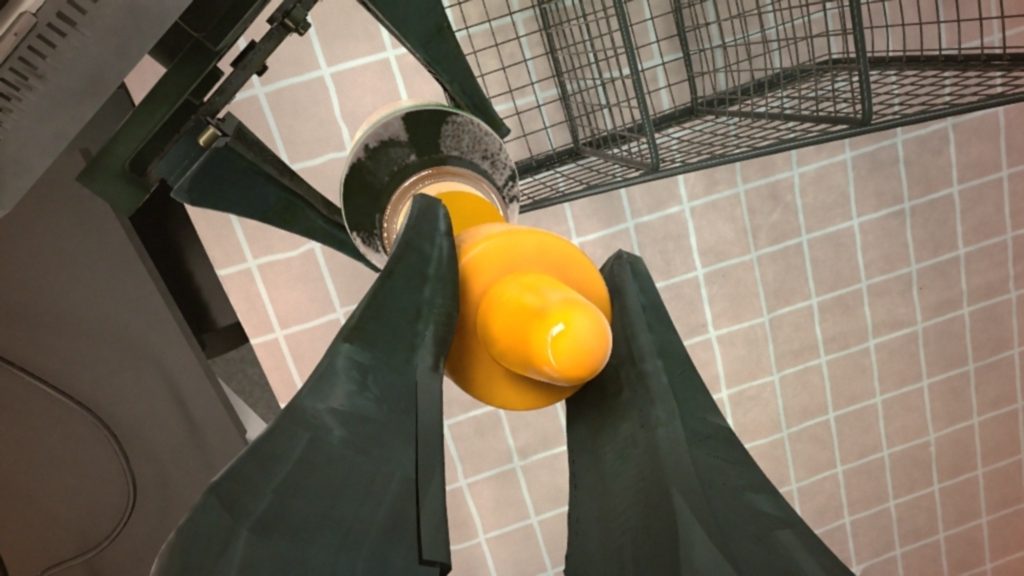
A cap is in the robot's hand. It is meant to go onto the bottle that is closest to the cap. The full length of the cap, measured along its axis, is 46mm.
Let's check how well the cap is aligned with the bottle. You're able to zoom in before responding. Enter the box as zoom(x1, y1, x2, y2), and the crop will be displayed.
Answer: zoom(220, 130, 620, 530)
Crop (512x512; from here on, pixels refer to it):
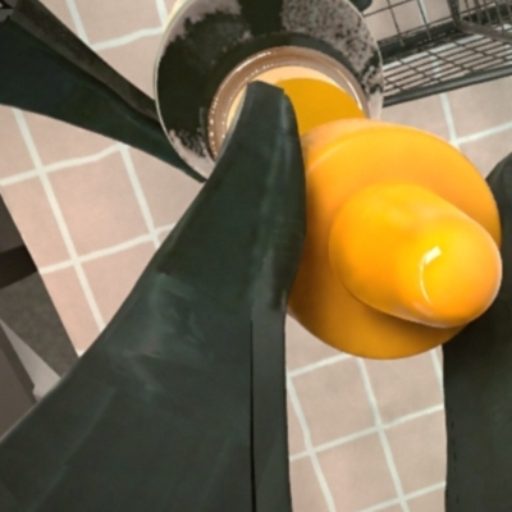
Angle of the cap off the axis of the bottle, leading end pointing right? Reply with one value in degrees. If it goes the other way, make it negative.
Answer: -3
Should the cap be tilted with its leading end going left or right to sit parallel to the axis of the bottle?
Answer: Right
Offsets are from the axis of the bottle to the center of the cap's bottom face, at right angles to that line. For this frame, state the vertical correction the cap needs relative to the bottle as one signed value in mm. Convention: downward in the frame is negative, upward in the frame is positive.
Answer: +4.5 mm
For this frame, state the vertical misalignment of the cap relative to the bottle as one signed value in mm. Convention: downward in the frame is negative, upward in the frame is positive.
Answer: -4.5 mm
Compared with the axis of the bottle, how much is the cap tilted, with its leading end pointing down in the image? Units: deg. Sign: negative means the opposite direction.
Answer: 10
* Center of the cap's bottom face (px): [357, 228]
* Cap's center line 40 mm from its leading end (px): [440, 269]
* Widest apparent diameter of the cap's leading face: 219 px
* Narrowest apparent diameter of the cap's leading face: 211 px
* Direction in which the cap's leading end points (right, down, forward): [-0.23, -0.08, 0.97]
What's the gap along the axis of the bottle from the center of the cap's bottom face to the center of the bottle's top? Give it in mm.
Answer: Unclear when looking along the axis: roughly 31 to 49 mm. A side view would settle it.
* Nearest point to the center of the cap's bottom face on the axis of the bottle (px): [327, 199]
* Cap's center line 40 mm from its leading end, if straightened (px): [419, 338]
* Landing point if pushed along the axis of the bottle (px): [326, 173]
